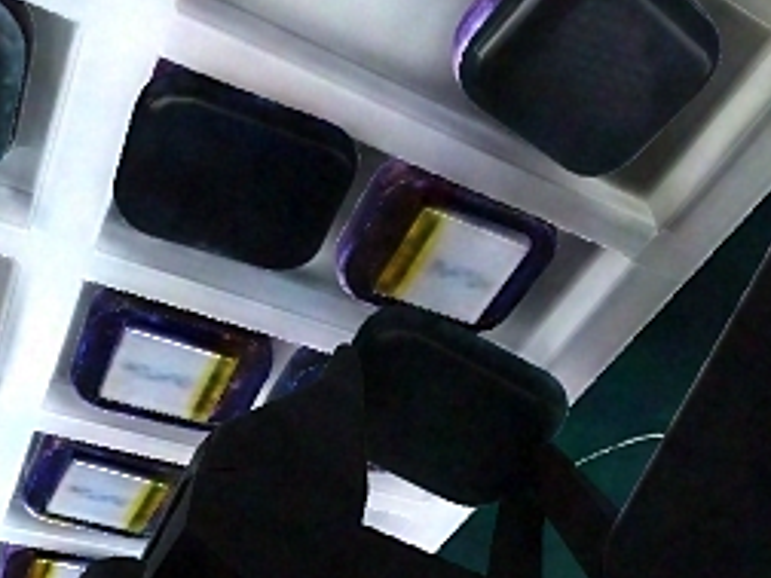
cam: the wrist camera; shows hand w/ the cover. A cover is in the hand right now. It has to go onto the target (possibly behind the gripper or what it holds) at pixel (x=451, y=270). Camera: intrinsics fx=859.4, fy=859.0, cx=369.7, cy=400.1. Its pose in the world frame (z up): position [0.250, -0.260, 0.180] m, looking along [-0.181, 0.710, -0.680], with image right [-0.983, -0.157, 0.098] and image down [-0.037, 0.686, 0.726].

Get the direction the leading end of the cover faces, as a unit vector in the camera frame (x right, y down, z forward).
[0.13, -0.54, 0.83]

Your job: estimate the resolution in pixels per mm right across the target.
4.3

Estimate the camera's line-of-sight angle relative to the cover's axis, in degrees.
33.5°

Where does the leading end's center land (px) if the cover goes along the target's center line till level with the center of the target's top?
(415, 292)

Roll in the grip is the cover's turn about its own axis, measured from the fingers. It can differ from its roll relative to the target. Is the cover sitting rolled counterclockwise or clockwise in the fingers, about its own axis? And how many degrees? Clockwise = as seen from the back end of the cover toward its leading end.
Counterclockwise, 0.8°

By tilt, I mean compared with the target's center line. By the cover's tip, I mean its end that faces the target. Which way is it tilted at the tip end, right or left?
right

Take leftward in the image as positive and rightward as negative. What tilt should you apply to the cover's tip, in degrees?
9.3°

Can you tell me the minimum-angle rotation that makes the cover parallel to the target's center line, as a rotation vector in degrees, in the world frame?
[-12, -15, 0]

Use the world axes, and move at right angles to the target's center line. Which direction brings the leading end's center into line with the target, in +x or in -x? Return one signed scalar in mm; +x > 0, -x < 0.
-7.2

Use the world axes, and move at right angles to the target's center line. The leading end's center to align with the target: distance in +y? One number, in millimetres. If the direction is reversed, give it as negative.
-7.1

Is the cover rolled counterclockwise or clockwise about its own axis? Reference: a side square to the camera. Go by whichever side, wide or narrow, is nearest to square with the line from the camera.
Clockwise

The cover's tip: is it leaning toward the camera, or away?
away

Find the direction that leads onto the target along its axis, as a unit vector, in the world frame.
[0.00, 0.00, -1.00]

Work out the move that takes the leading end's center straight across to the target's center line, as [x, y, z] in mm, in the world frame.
[-7.2, -7.1, 0.0]

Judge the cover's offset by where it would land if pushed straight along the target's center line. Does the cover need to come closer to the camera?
Yes.

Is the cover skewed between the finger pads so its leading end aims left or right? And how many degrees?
Hard to tell from this view: probably between 10.0° left and 27.0° right. I'd look again from closer, or from another side.
